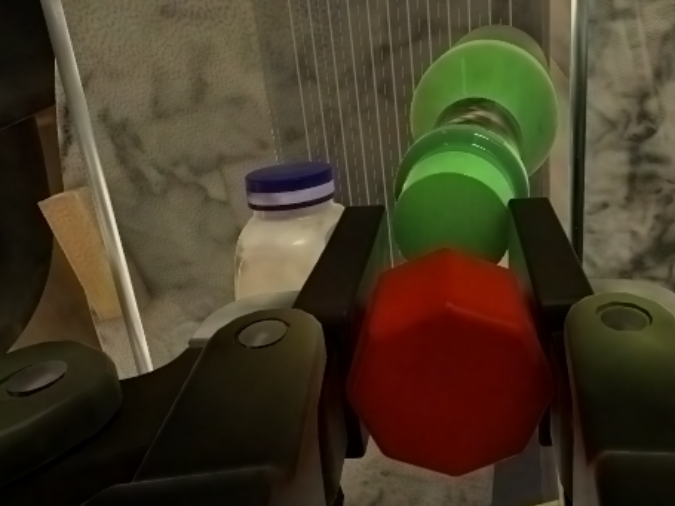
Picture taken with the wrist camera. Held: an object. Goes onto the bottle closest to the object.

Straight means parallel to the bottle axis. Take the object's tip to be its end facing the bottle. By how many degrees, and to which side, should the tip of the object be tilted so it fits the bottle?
7° to the right
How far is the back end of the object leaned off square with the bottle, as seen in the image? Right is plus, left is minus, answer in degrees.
7°
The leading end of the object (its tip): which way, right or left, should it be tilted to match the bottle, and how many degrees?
Right, 7°
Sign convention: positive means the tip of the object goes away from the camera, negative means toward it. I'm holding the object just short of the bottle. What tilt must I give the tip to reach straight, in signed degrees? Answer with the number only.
-2
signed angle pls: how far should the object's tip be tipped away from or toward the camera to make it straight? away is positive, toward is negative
-2°
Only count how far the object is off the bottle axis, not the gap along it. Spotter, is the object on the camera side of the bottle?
No
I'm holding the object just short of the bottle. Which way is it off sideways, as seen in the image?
Right.
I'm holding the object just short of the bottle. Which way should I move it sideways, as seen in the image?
Left.
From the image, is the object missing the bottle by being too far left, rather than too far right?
No
